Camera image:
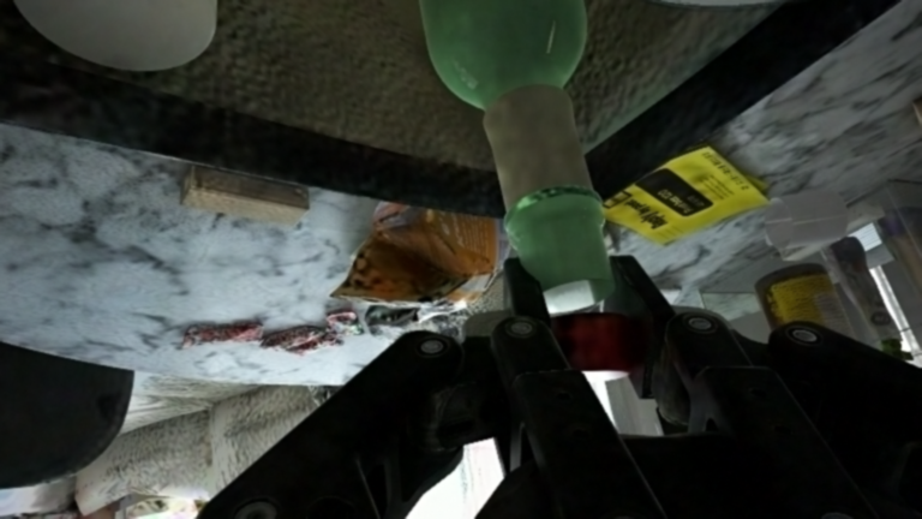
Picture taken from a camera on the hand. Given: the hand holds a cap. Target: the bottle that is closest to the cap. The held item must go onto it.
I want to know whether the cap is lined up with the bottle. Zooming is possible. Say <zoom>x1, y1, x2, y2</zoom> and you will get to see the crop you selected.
<zoom>480, 240, 640, 400</zoom>
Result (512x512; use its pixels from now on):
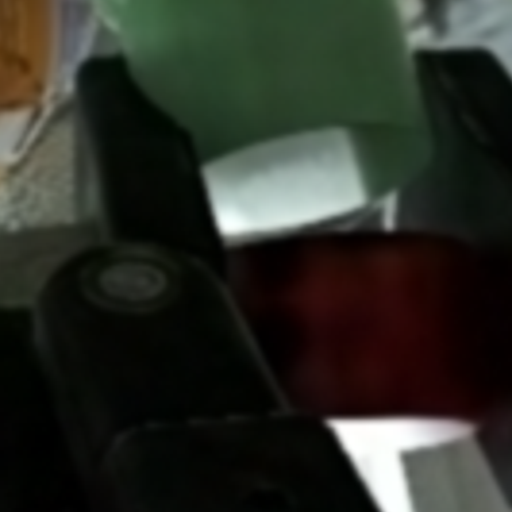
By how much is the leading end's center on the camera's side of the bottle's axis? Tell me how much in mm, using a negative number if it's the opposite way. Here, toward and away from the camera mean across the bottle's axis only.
-0.4
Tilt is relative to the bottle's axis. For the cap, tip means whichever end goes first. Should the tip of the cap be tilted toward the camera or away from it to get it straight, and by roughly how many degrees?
Away from the camera, 4°
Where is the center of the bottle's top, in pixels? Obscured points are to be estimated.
[297, 182]
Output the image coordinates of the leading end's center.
[316, 266]
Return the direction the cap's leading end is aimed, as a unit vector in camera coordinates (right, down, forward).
[-0.05, -0.95, 0.32]
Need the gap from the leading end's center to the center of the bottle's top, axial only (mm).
6.8 mm
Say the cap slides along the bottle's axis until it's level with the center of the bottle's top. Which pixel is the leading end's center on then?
[296, 184]
